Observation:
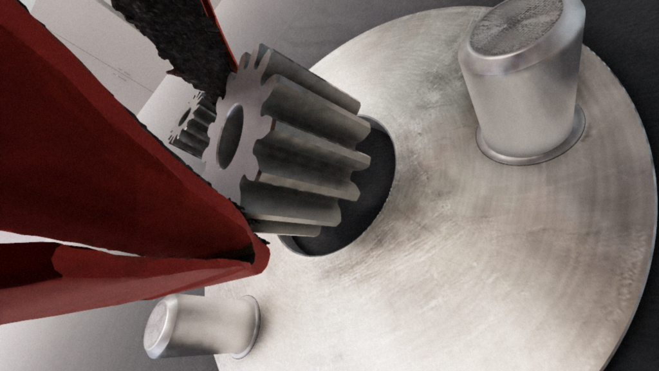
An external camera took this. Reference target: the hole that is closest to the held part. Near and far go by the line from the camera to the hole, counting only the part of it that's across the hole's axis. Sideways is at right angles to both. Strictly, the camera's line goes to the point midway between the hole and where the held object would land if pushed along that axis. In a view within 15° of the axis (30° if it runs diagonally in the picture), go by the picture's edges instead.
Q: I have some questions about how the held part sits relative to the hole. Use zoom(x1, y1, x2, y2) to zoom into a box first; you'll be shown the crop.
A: zoom(120, 1, 490, 371)
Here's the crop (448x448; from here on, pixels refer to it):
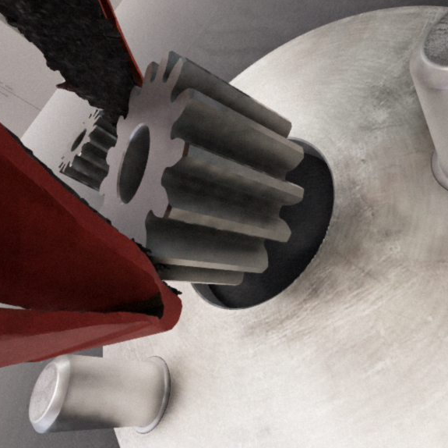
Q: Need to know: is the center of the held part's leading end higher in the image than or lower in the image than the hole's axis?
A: higher
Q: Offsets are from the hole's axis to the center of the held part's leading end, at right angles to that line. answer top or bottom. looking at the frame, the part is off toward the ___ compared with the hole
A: top
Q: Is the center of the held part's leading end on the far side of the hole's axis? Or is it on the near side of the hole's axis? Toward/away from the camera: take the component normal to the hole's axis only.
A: near side
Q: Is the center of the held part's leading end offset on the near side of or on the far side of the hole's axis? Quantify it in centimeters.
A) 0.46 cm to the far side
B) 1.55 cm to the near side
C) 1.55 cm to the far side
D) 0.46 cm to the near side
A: D
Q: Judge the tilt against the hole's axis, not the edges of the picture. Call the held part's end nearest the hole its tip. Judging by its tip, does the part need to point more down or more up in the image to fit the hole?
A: down
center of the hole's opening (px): [247, 215]
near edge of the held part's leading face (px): [293, 233]
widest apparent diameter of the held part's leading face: 178 px
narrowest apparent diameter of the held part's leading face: 106 px
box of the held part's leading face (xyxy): [191, 110, 305, 285]
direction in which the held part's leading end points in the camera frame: [0.74, 0.18, 0.64]
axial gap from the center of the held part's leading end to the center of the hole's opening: 1.03 cm
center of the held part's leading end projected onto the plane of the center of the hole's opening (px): [262, 213]
